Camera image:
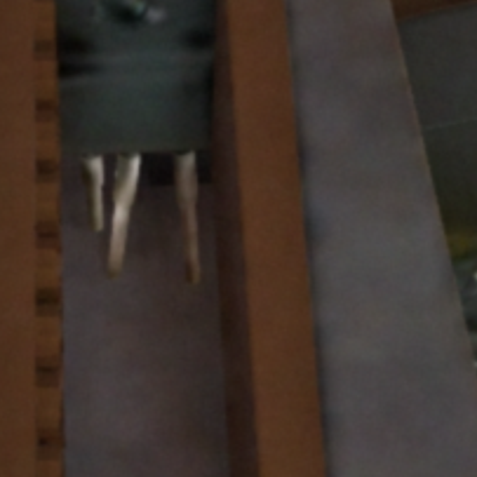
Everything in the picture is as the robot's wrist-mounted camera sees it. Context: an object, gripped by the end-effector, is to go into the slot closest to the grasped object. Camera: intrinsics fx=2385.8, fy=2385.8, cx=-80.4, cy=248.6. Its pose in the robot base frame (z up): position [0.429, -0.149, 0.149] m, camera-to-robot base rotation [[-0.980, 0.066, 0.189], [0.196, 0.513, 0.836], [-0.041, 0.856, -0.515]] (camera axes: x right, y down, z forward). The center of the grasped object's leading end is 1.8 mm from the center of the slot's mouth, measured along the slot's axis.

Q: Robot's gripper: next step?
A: Swing the object's back end 4° nearer to the camera, pivoting on its leading end. Move the object 0.004 m to the right and 0.009 m further from the camera. Then push it straight in.

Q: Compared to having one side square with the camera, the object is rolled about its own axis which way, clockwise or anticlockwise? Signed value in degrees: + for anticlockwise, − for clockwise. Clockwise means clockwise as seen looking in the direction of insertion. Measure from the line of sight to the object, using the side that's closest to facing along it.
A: -6

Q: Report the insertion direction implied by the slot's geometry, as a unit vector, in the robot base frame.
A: [0.02, 1.00, 0.00]

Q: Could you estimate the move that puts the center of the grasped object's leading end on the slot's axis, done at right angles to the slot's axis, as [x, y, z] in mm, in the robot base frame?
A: [-2.5, 0.1, -9.5]

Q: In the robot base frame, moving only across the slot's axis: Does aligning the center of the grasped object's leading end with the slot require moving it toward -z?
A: Yes

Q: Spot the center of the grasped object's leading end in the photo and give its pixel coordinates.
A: x=154, y=279

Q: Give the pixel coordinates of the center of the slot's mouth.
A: x=191, y=168

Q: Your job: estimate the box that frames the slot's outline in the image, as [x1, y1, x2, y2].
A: [133, 150, 250, 186]

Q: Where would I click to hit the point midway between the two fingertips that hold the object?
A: x=135, y=44

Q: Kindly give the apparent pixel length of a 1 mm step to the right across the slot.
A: 14.9

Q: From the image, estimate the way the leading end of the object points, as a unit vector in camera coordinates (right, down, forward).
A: [0.15, 0.58, 0.80]

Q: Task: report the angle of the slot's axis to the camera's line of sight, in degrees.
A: 33

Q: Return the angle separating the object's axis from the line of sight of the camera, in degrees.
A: 35

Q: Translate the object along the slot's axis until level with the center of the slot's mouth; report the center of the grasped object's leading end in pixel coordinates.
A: x=156, y=293

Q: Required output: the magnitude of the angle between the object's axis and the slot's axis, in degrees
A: 4
